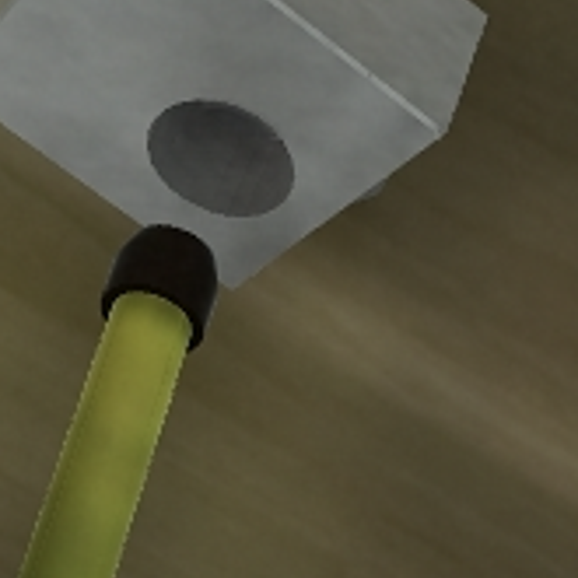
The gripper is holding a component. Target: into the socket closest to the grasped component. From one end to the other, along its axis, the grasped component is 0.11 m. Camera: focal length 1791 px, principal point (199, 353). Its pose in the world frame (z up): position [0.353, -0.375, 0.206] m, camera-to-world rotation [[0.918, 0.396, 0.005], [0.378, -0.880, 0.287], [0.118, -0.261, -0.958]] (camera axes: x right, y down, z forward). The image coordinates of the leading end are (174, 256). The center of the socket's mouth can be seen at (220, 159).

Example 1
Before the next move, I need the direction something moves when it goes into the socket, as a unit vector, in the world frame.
[0.00, 0.94, -0.33]
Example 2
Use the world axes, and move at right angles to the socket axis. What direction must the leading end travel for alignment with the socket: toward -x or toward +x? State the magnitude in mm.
0.1 mm +x
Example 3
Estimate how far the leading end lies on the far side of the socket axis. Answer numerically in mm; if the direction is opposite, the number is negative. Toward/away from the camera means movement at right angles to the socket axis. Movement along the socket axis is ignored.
-3.3
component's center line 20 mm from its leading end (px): (109, 401)
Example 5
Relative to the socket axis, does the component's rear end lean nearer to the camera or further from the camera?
further
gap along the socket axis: 18.4 mm
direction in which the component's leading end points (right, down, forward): [0.32, -0.77, 0.55]
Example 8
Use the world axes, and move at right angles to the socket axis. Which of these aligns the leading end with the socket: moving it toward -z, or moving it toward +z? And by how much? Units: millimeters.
3.1 mm -z
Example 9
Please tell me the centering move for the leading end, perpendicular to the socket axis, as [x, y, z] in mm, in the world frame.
[0.1, -1.1, -3.1]
